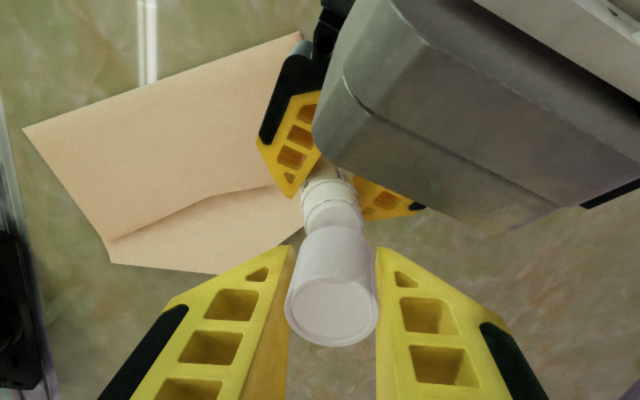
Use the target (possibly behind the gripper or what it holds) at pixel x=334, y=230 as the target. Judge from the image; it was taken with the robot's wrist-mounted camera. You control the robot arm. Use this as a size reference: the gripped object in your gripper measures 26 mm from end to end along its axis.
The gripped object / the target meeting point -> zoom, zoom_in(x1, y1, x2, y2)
zoom_in(240, 190, 420, 370)
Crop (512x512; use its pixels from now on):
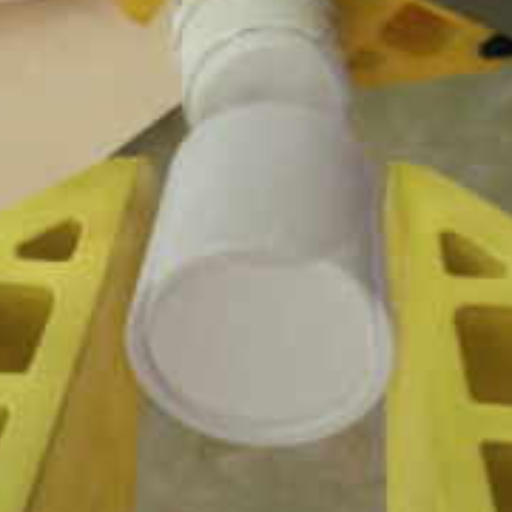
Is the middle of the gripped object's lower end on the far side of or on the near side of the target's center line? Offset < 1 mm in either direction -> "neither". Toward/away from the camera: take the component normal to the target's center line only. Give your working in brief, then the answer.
Leading end at (271, 191), target at (269, 114)
Gap along the axis ≈ 8.3 mm
Pushed straight on, it lands at (266, 153)
Its miss has a component of 37.6 px to the far side
Scale that way ≈ 6.57 px/mm
Offset = 37.6 / 6.57 = 5.7 mm
So: Far side
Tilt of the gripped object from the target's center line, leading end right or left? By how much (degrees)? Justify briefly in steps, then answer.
Leading end at (271, 191)
20 mm back along its center line: (262, 307)
If it were straight, that would be at (289, 308)
The difference has a component of 25.9 px left
At about 9.85 px/mm, that's 25.9 / 9.85 = 2.6 mm
Its rear end leans asin(2.6 / 20) = 7° that way, so its leading end points right
So: Right, 7°
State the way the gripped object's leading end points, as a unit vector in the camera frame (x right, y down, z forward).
[0.09, -0.42, 0.90]
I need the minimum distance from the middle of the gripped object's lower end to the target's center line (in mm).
5.8 mm
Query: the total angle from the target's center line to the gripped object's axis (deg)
8°
